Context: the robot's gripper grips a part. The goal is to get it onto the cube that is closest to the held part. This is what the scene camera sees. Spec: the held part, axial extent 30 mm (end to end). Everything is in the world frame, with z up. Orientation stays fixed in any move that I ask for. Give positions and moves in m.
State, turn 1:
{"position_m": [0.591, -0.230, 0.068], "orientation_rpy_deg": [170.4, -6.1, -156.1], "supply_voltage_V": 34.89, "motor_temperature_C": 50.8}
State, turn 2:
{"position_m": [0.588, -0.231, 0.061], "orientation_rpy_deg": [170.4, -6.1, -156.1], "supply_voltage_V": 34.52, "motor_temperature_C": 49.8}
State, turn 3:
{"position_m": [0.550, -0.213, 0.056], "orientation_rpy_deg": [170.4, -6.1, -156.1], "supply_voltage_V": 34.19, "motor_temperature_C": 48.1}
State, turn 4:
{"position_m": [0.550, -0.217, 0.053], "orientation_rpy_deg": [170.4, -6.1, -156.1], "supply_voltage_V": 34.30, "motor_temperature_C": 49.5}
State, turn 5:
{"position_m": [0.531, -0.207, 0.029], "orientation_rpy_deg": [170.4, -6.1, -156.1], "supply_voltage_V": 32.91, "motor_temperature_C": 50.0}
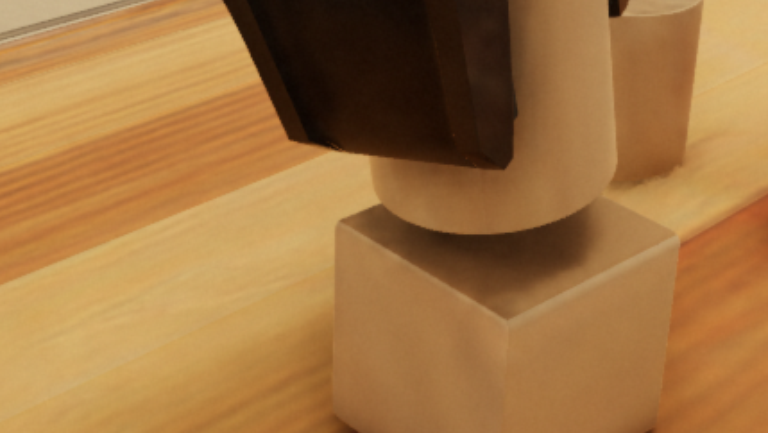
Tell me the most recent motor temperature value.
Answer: 50.0 C

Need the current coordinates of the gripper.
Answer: [0.531, -0.207, 0.029]

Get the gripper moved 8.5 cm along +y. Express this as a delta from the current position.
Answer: [0.000, 0.085, 0.000]

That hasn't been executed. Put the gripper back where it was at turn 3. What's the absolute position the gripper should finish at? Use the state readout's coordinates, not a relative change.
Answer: [0.550, -0.213, 0.056]
